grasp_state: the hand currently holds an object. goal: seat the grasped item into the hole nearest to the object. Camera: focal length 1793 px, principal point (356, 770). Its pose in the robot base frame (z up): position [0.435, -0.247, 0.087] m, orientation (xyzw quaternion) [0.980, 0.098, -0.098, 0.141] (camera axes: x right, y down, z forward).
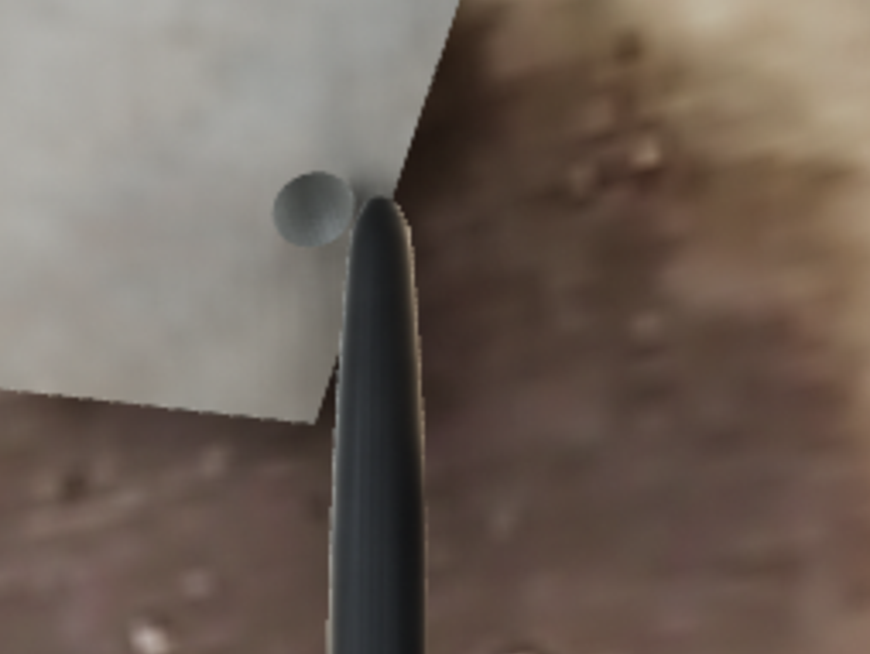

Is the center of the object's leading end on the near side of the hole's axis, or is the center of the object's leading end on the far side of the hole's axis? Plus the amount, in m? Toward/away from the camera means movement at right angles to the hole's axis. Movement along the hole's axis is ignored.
far side, 0.0022 m
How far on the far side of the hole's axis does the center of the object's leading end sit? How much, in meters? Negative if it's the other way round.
0.0022
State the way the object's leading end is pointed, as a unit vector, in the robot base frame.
[-0.26, 0.68, -0.69]
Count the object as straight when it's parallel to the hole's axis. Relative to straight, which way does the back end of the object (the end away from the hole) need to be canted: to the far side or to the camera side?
Camera side
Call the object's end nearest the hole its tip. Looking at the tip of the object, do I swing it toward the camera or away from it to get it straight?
Away
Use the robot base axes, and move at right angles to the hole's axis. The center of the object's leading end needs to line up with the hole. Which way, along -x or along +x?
-x
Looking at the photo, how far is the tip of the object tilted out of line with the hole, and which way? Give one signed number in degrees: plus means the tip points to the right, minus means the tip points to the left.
15°
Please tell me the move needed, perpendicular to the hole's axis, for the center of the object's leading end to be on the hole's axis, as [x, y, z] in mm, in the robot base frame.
[-5.4, -1.4, 2.5]
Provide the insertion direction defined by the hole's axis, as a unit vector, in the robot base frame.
[-0.47, 0.48, -0.74]
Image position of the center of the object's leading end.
(380, 210)
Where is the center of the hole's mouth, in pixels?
(313, 210)
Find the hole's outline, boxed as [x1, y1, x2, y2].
[272, 172, 354, 247]
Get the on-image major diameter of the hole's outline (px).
85 px
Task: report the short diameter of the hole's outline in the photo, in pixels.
72 px
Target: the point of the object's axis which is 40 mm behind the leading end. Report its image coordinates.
(378, 563)
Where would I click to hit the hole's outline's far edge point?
(326, 243)
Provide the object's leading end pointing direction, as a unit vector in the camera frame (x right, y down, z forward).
[0.01, -0.87, 0.49]
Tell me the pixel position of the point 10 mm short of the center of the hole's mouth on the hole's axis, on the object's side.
(335, 272)
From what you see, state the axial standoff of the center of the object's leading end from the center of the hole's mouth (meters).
0.0009 m
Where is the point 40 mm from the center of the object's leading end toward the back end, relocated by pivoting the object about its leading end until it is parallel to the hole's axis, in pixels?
(492, 490)
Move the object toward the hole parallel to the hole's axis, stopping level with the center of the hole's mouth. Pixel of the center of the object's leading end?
(378, 205)
